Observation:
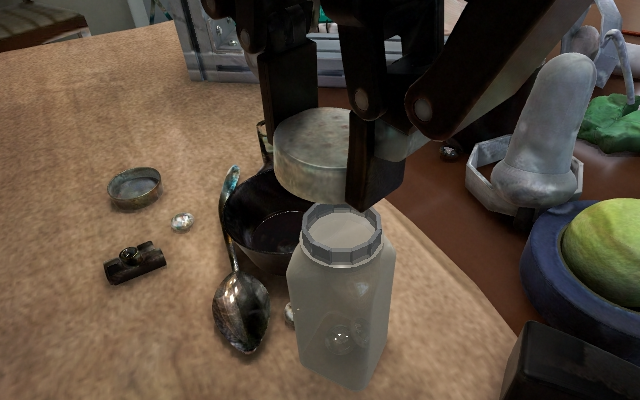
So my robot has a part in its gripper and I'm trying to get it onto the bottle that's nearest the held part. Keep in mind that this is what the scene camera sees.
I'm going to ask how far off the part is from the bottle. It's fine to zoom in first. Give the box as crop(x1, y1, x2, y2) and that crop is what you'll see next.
crop(220, 110, 420, 310)
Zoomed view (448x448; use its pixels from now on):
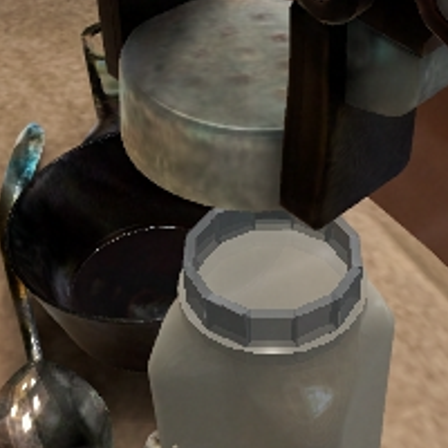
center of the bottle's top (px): [271, 250]
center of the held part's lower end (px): [243, 134]
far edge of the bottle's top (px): [269, 192]
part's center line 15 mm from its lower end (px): [249, 58]
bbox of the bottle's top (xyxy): [182, 193, 362, 317]
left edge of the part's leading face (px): [120, 128]
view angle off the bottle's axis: 46°
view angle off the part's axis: 53°
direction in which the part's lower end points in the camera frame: [-0.05, 0.75, 0.66]
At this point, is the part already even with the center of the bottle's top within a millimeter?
no
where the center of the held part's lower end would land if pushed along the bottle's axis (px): [248, 273]
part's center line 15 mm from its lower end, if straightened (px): [240, 58]
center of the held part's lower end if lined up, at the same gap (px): [269, 113]
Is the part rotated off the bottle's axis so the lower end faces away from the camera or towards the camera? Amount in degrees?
0°
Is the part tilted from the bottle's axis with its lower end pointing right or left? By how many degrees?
left, 6°
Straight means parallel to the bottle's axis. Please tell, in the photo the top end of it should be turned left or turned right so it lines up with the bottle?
left
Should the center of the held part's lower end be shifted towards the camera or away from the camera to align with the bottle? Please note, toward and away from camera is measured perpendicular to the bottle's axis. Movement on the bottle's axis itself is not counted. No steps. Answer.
away
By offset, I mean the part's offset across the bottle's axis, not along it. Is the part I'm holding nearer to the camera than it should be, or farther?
It's nearer than it should be.
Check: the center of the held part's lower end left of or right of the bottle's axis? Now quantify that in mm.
left, 4.6 mm
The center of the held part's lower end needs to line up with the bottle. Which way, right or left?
right
